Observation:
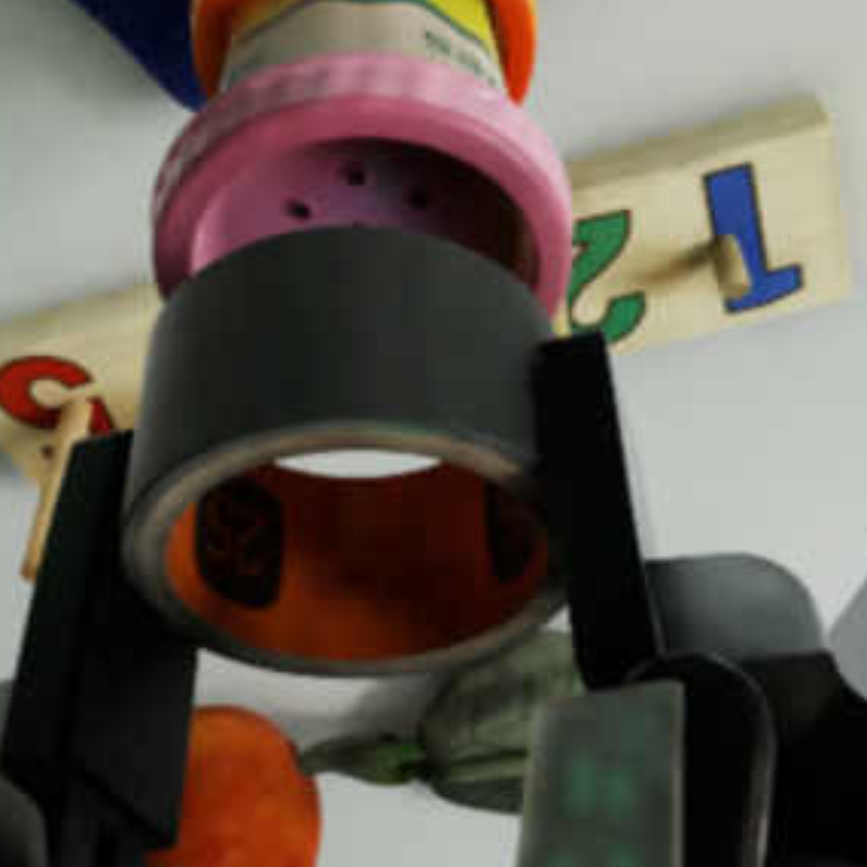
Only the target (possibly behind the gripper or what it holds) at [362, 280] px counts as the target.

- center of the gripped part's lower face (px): [357, 375]
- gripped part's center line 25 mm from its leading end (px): [357, 563]
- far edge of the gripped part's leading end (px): [354, 498]
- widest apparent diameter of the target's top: 415 px
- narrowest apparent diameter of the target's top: 308 px
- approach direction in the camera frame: [-0.04, -0.70, 0.71]
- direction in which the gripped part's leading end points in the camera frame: [-0.05, -0.72, 0.69]
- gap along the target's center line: 12.0 mm
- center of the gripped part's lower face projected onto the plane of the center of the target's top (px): [359, 302]
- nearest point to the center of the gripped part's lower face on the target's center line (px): [360, 353]
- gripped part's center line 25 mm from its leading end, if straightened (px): [353, 559]
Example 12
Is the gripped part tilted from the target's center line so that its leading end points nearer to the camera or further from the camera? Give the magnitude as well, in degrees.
nearer, 1°
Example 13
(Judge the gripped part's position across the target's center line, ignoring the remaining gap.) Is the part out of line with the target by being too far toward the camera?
No
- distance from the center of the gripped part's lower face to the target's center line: 3.7 mm
